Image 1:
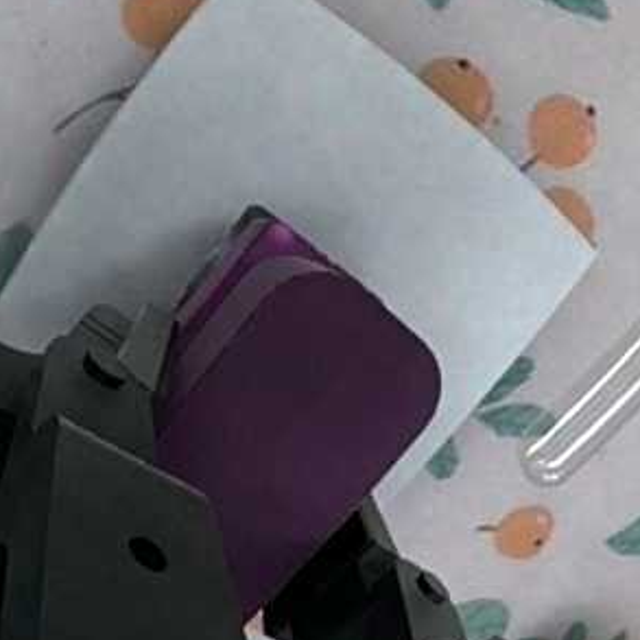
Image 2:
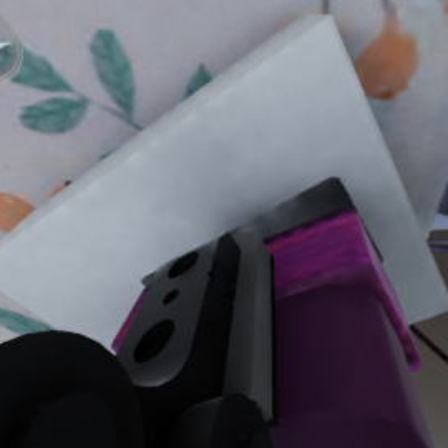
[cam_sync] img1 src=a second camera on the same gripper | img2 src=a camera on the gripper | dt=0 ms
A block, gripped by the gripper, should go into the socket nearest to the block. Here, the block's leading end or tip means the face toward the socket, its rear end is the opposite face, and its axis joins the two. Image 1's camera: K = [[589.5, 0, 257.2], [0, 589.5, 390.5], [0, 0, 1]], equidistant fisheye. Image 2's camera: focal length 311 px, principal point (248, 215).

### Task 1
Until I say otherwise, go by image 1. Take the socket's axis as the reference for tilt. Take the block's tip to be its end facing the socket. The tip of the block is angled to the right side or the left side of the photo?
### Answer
It is angled to the left side.
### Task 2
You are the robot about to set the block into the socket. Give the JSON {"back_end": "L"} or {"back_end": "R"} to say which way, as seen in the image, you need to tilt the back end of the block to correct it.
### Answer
{"back_end": "L"}
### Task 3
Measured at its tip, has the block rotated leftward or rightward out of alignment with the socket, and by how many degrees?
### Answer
Leftward, 7°
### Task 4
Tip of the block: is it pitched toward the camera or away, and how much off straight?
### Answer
Away, 2°
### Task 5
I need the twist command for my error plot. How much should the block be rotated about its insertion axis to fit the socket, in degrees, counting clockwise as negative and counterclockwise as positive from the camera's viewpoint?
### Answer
2°
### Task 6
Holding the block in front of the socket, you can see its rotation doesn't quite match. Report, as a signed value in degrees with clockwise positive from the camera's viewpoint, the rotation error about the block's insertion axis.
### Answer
+2 degrees
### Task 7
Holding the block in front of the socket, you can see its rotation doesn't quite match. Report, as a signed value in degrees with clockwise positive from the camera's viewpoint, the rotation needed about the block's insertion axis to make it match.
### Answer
-2 degrees
